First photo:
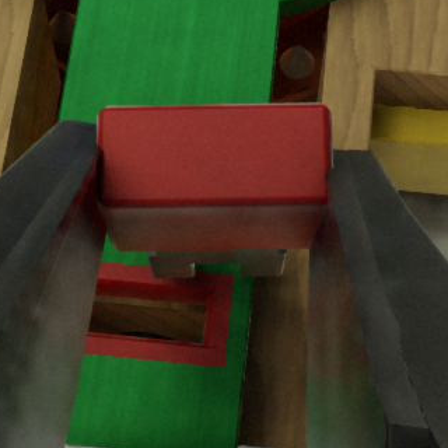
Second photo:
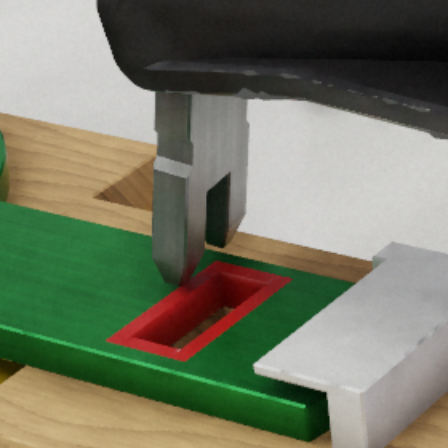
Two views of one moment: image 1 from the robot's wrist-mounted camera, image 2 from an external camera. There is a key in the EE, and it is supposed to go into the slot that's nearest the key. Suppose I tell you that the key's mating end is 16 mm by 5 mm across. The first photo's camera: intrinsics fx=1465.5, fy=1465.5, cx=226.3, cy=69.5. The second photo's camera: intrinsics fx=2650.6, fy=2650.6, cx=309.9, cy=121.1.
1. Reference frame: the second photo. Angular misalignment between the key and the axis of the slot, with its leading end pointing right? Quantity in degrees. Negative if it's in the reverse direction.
-7
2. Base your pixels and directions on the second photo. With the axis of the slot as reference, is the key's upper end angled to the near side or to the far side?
near side
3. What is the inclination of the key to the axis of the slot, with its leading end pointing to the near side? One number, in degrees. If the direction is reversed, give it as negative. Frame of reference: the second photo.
-5
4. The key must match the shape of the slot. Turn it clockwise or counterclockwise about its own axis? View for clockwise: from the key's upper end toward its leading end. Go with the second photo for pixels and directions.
clockwise
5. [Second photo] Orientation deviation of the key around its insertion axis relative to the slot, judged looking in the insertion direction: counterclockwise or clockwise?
counterclockwise
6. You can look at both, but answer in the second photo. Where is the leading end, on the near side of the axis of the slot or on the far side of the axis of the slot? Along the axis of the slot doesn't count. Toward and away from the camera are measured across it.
far side
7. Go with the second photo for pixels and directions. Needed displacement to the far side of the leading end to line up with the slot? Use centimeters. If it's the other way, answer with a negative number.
-1.17
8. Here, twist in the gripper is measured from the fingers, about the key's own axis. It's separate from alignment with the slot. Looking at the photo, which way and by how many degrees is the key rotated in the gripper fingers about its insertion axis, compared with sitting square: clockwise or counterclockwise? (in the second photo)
counterclockwise, 7°
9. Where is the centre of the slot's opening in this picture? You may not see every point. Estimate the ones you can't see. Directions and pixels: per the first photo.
(137, 311)
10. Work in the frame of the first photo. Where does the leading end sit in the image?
(217, 263)
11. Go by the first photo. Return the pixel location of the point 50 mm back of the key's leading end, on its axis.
(214, 158)
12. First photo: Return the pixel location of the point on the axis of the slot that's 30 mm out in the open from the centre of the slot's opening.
(123, 221)
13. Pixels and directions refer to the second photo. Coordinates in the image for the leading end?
(198, 261)
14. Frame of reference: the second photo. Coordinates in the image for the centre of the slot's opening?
(200, 309)
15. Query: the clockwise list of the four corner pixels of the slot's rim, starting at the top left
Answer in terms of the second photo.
(136, 335), (220, 274), (263, 284), (179, 346)
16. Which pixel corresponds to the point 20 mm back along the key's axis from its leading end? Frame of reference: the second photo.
(202, 123)
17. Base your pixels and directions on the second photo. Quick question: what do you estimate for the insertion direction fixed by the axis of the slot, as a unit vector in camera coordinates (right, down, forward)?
[0.09, 0.91, 0.41]
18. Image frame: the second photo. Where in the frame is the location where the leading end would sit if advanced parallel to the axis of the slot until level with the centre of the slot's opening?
(198, 266)
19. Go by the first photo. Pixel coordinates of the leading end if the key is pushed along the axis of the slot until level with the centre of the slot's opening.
(217, 265)
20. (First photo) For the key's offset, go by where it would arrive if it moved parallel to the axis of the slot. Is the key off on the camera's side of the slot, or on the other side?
the other side
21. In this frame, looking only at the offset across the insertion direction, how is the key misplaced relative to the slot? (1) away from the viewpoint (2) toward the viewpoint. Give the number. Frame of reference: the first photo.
1
